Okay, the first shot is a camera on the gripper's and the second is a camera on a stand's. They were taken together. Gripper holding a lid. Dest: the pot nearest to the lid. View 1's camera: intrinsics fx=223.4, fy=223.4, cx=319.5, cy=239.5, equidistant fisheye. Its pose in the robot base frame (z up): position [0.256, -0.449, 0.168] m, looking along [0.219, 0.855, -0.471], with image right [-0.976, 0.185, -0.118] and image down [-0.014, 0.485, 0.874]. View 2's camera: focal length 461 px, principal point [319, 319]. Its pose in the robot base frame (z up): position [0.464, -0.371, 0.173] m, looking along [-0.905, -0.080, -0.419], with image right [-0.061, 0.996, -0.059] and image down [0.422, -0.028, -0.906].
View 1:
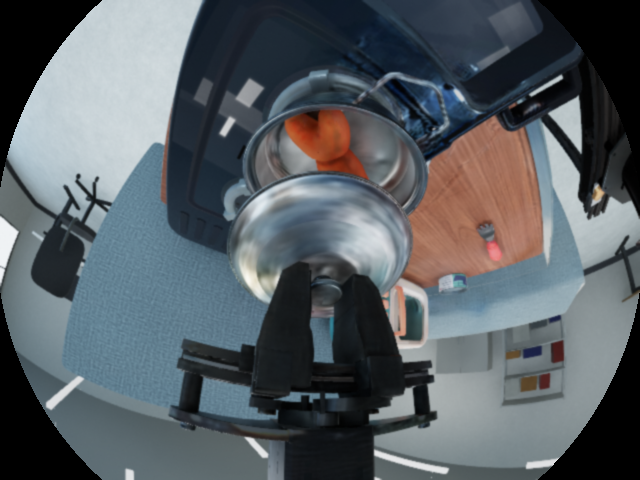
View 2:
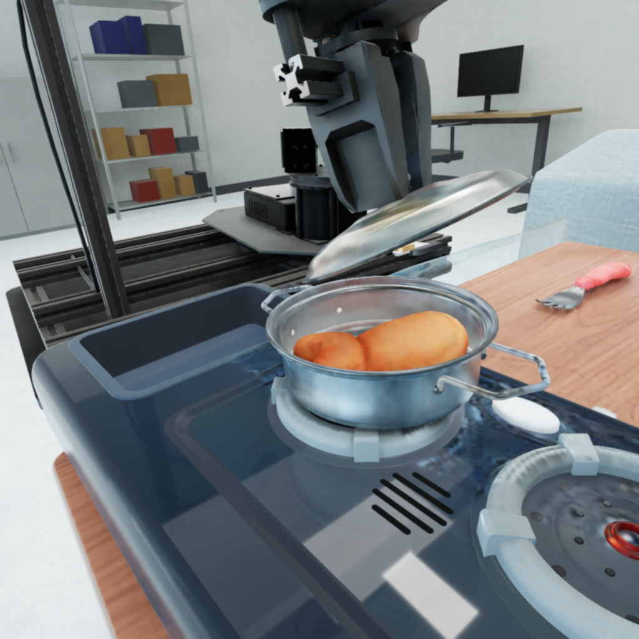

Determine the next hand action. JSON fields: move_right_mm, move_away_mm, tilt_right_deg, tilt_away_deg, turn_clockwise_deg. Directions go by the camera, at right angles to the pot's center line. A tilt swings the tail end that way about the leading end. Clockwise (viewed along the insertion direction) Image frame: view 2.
{"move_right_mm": -13.4, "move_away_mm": 3.3, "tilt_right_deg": 24, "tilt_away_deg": -12, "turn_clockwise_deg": 0}
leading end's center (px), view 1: [321, 260]
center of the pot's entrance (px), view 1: [333, 187]
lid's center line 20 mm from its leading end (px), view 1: [323, 290]
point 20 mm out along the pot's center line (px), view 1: [329, 218]
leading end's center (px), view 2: [411, 235]
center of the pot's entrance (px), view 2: [378, 315]
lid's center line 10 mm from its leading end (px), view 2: [401, 212]
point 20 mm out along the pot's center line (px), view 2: [378, 272]
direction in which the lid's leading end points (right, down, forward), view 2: [0.42, 0.90, 0.14]
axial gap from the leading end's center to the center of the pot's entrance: 36.6 mm
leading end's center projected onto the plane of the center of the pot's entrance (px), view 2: [409, 318]
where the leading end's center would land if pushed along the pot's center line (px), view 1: [328, 203]
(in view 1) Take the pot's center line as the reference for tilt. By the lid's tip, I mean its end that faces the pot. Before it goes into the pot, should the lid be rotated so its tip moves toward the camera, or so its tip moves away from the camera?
It should be rotated so its tip moves toward the camera.
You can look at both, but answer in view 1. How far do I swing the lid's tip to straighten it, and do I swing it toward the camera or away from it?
25°, toward the camera
